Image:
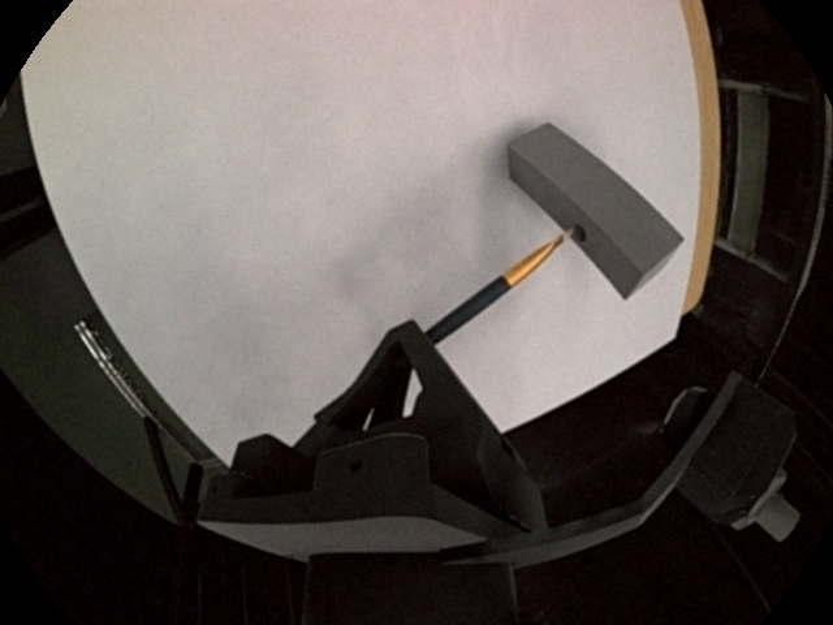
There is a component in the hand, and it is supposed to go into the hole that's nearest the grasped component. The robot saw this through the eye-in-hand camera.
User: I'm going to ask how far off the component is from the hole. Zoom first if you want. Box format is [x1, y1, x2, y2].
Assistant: [470, 160, 610, 300]
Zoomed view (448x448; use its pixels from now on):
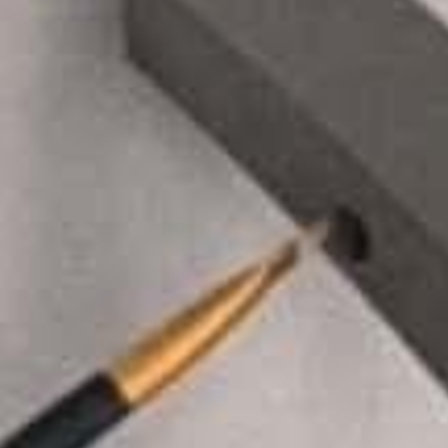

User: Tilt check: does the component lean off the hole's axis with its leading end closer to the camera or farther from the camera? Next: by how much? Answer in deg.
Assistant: 0°

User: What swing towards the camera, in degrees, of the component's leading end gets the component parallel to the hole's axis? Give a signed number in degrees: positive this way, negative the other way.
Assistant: 0

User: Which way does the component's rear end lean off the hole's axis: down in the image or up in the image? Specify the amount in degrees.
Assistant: down, 4°

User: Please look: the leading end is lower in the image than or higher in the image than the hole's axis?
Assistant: higher

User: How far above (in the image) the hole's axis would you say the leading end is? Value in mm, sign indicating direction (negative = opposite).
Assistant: 3.1

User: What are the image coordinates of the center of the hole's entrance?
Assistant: (350,235)

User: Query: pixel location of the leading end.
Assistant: (330,223)

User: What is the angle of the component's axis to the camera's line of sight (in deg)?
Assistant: 62°

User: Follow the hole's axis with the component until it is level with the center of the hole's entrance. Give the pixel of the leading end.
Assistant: (338,218)

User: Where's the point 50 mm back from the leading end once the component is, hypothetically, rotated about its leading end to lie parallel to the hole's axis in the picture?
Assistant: (58,405)
